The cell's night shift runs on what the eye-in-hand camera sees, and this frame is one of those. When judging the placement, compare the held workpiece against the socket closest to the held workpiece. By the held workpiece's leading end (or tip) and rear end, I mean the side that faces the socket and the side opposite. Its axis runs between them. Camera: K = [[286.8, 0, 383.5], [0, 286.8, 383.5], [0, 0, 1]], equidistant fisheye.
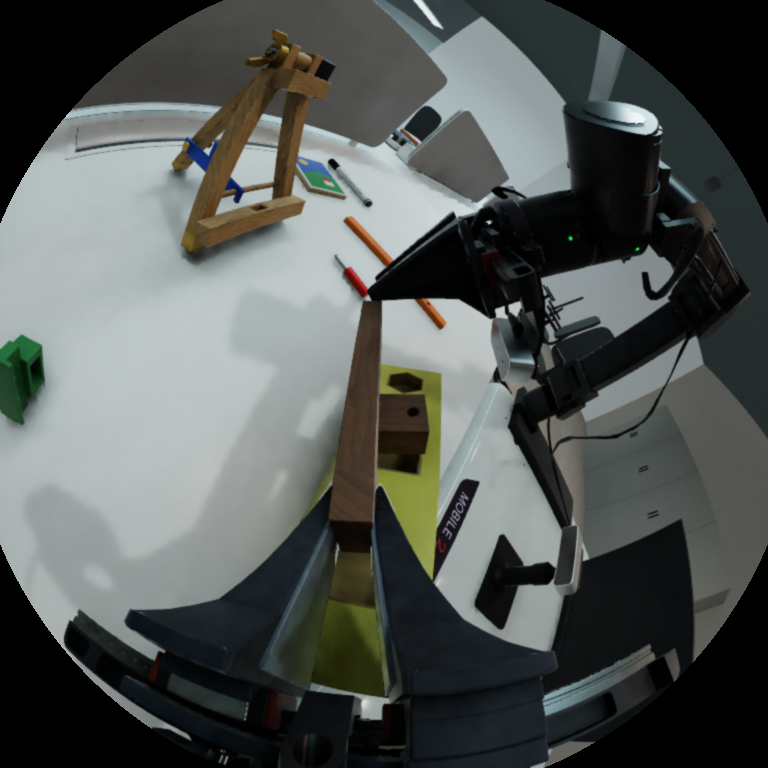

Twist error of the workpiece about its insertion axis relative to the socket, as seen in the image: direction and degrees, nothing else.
counterclockwise 9°

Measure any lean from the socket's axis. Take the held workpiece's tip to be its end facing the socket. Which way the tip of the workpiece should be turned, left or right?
It should be turned to the left.

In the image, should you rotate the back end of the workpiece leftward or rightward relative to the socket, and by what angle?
Rightward, 3°

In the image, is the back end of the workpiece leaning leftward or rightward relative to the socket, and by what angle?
Leftward, 3°

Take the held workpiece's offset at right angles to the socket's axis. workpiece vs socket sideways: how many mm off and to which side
1.6 mm, right

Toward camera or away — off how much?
2.2 mm away from the camera.

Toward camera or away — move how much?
2.2 mm toward the camera.

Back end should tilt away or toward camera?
away
